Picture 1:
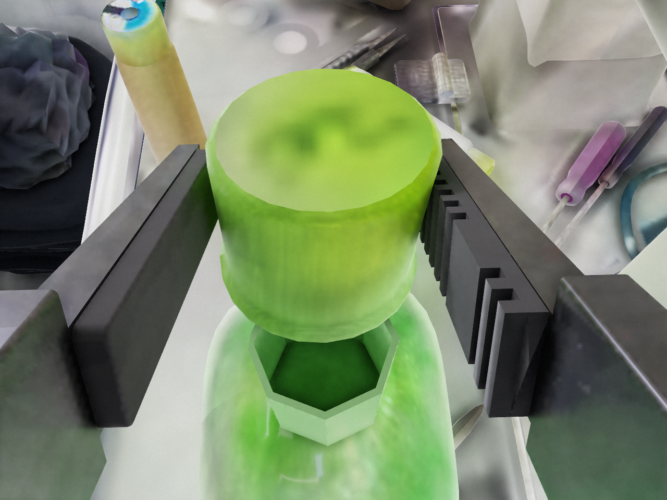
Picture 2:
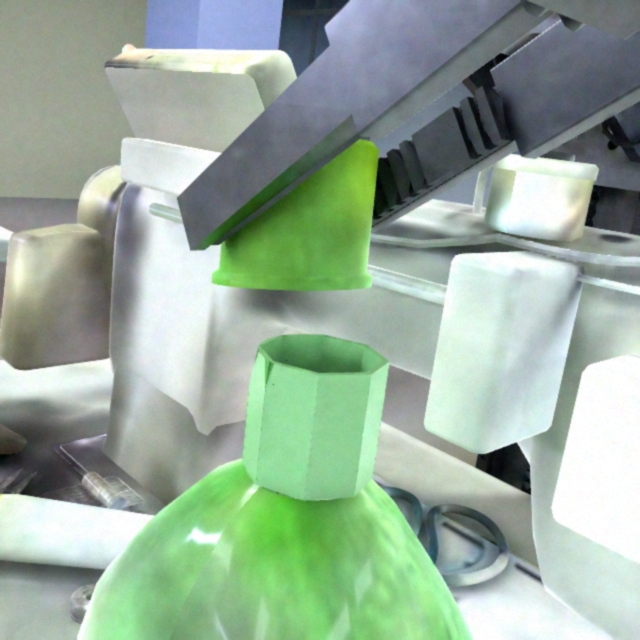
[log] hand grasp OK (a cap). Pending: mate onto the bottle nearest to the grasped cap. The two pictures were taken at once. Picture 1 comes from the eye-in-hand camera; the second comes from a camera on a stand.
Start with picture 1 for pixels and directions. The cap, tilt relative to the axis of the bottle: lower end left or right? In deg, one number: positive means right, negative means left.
0
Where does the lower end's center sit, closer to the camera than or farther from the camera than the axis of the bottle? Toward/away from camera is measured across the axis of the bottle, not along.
farther
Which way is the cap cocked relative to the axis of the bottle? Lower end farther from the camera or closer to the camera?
closer
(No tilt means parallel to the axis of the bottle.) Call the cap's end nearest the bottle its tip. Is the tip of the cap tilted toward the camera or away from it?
toward
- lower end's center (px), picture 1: (318, 259)
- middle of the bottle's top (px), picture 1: (323, 340)
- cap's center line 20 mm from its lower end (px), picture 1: (315, 186)
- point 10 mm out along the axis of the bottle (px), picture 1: (322, 322)
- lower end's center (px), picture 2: (291, 287)
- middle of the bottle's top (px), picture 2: (321, 352)
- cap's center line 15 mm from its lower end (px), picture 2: (292, 222)
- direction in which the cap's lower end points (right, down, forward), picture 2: [-0.02, 0.99, 0.15]
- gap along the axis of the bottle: 1.22 cm
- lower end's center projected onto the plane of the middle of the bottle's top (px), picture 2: (285, 337)
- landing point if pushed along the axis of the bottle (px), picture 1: (320, 285)
